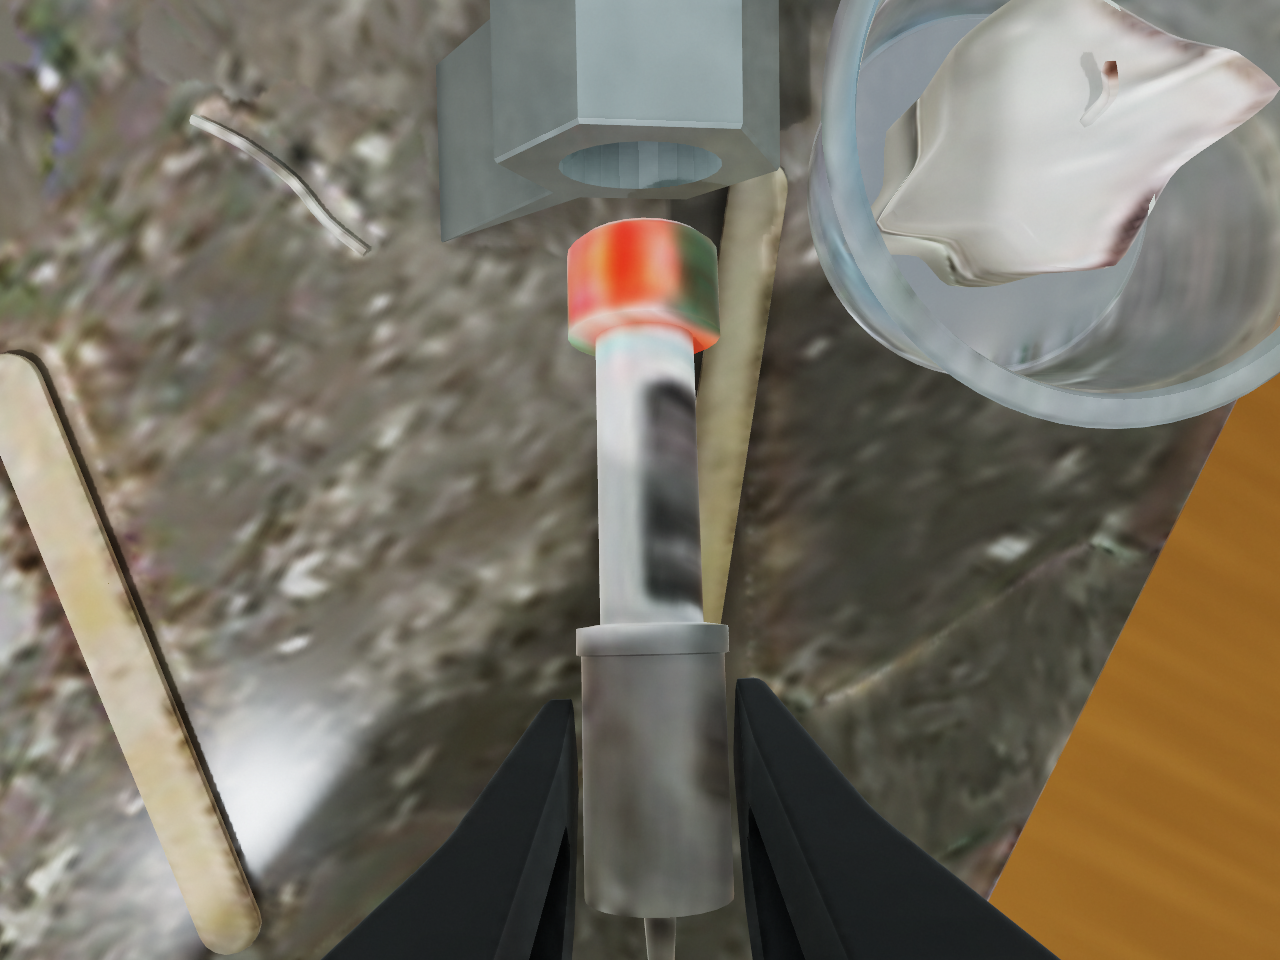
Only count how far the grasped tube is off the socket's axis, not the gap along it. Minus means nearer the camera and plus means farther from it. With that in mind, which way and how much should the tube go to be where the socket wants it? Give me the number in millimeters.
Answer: +6 mm
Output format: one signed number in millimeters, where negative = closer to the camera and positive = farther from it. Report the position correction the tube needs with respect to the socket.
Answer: 6
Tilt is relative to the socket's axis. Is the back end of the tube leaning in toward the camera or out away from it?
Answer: toward
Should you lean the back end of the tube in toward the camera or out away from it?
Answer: away
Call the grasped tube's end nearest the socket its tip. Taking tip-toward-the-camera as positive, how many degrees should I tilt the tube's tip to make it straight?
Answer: 14 degrees
